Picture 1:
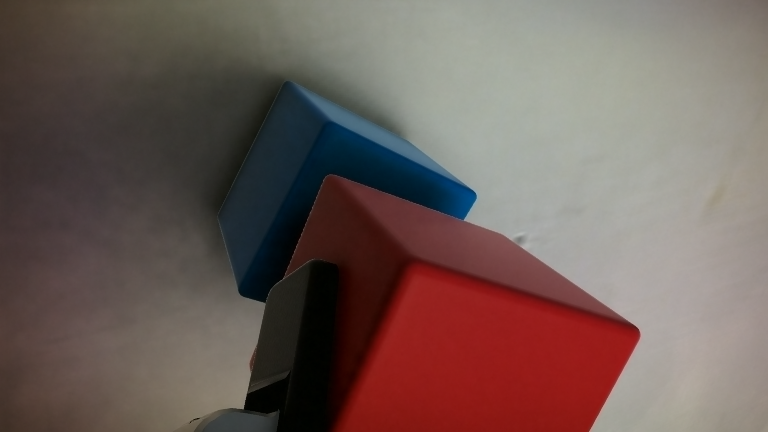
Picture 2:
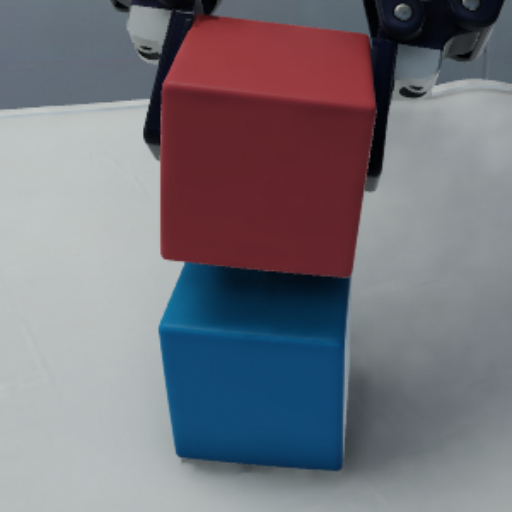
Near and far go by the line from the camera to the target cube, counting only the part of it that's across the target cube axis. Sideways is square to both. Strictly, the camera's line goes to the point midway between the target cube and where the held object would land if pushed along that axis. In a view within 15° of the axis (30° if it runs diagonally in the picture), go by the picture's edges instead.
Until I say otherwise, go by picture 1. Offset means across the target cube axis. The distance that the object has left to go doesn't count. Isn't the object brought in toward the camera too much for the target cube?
No
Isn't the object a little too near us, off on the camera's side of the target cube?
No
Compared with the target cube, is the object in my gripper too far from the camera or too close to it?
It's too far from the camera.
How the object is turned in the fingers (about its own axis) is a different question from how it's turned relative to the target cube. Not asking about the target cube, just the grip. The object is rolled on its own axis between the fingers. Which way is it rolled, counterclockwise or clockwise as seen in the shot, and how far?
Counterclockwise, 5°
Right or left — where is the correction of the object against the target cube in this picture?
Right
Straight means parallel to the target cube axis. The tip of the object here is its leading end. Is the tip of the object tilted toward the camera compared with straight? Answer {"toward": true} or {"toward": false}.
{"toward": false}
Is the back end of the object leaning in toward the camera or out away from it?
toward
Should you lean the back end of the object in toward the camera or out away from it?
away
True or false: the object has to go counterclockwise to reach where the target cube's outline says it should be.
False.
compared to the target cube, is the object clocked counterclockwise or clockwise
counterclockwise
